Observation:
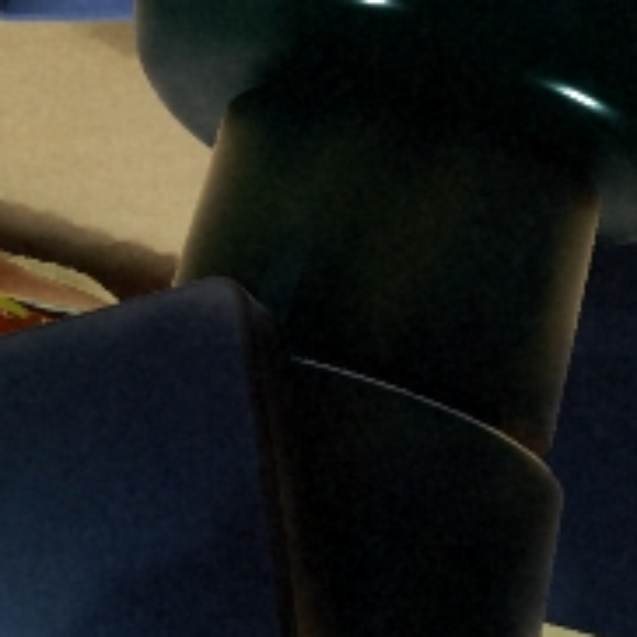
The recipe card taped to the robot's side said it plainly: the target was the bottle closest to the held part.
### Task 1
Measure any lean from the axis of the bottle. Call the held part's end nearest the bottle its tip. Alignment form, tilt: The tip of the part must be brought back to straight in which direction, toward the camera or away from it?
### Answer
The tip must be brought back 3.6° toward the camera.
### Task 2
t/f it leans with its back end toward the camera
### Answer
true
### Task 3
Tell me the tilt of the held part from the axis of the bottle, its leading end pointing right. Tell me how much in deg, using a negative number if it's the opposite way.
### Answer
-0.7
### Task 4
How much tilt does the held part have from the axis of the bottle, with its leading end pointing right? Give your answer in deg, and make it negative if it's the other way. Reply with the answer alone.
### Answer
-0.7
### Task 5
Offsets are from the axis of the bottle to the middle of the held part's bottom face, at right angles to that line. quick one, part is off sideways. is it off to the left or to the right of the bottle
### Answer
to the left
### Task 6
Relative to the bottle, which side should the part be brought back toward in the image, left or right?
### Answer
Right
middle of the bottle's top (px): (348, 397)
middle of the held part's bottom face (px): (302, 428)
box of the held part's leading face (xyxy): [54, 329, 565, 512]
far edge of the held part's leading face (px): (291, 479)
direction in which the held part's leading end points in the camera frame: [0.27, -0.88, 0.40]
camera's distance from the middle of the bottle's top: 12.0 cm
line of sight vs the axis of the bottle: 79.1°
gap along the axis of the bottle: 3.3 mm
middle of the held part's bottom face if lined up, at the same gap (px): (337, 439)
